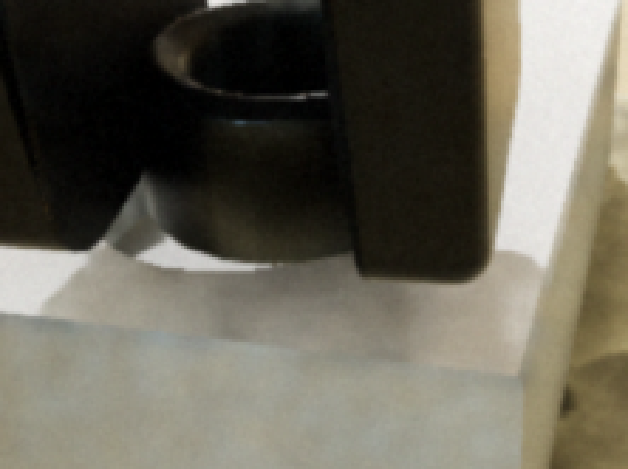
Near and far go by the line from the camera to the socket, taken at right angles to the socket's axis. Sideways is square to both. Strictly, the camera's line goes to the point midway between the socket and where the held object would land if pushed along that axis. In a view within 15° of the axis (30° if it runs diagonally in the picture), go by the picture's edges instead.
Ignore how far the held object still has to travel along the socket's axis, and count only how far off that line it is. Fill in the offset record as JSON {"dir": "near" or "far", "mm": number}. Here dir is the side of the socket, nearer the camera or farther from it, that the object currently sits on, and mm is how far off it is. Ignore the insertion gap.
{"dir": "near", "mm": 7}
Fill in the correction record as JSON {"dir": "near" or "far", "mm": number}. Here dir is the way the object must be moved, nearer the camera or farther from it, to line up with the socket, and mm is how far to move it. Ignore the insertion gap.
{"dir": "far", "mm": 7}
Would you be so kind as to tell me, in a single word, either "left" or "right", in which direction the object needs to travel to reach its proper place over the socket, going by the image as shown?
left
